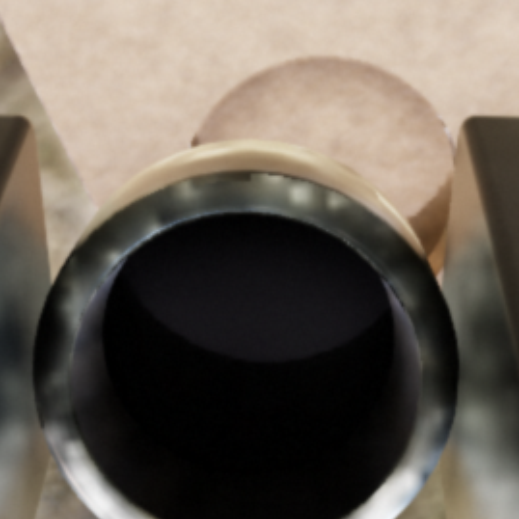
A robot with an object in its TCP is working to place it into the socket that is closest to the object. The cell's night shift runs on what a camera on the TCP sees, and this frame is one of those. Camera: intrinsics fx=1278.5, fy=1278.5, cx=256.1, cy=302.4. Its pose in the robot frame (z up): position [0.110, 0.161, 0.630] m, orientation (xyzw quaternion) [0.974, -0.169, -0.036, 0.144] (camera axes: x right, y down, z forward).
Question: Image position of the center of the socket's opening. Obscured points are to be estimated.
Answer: (321, 199)
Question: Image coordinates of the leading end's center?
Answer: (249, 324)
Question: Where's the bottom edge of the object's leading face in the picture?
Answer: (249, 496)
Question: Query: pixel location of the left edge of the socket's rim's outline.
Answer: (179, 198)
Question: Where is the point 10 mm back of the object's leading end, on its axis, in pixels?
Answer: (245, 379)
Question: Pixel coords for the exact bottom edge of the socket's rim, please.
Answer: (319, 334)
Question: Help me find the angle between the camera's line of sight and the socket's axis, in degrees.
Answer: 13°
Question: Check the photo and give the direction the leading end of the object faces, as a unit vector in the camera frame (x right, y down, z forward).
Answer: [0.01, -0.29, 0.96]
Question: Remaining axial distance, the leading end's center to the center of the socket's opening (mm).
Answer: Can't tell exactly from nearly end-on: probably 24 to 36 mm. A side view would help.
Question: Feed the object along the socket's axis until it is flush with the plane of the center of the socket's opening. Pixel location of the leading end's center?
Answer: (259, 212)
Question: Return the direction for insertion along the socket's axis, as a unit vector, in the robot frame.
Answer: [0.00, 0.00, -1.00]
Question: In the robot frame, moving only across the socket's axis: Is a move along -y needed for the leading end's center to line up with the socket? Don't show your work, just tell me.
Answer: Yes
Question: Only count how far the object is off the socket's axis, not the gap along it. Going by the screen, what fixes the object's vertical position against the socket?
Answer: Bring it higher
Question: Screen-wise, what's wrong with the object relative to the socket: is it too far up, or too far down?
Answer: It's too far down on the screen.
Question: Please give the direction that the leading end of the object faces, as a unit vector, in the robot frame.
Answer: [-0.01, 0.00, -1.00]
